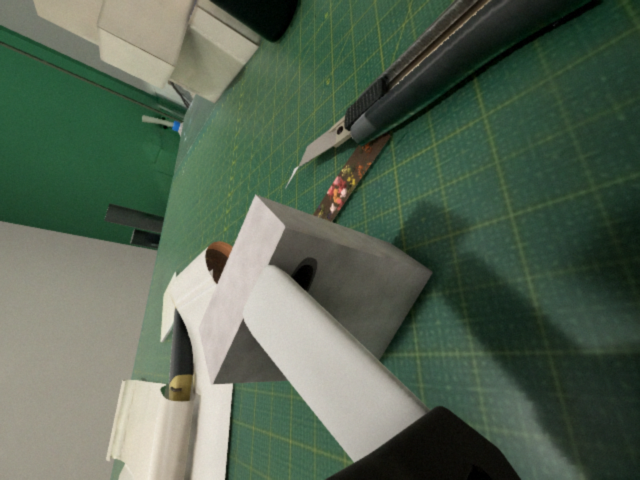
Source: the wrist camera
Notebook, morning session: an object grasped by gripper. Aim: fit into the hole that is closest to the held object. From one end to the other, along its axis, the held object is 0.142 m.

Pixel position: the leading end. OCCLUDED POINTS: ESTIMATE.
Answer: (253, 288)
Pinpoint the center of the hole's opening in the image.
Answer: (293, 297)
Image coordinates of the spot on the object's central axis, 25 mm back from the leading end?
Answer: (305, 345)
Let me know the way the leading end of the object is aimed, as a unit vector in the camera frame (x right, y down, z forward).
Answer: [-0.68, -0.55, 0.48]
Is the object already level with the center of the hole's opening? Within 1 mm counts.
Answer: yes
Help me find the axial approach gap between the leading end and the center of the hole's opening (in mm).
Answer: 0.8
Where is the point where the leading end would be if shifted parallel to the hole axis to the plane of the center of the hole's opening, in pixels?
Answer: (253, 286)
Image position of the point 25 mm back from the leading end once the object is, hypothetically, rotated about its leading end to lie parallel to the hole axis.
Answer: (282, 343)
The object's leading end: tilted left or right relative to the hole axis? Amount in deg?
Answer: 11° left
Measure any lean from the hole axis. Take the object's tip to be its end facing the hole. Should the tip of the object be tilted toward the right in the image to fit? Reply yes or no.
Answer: yes
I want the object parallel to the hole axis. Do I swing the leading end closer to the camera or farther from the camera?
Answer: farther
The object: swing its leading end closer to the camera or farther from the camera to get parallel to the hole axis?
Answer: farther
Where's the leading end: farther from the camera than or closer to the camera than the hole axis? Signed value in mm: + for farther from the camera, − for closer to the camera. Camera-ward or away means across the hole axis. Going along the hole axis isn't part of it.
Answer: -13.3
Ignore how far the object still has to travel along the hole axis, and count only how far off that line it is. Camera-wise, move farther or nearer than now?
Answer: Farther
